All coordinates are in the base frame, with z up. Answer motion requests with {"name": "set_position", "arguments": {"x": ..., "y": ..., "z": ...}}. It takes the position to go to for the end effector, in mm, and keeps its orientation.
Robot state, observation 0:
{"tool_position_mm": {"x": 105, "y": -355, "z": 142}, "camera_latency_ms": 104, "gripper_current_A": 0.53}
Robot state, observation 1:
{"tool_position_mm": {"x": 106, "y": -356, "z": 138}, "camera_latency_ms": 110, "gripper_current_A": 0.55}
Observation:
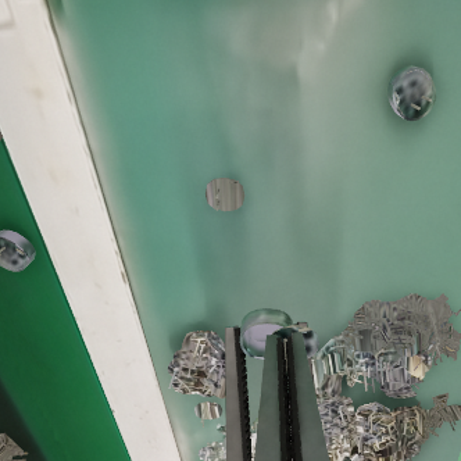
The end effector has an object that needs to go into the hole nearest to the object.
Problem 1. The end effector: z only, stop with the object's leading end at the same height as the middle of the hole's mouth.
{"name": "set_position", "arguments": {"x": 106, "y": -356, "z": 131}}
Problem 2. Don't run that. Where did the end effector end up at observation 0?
{"x": 105, "y": -355, "z": 142}
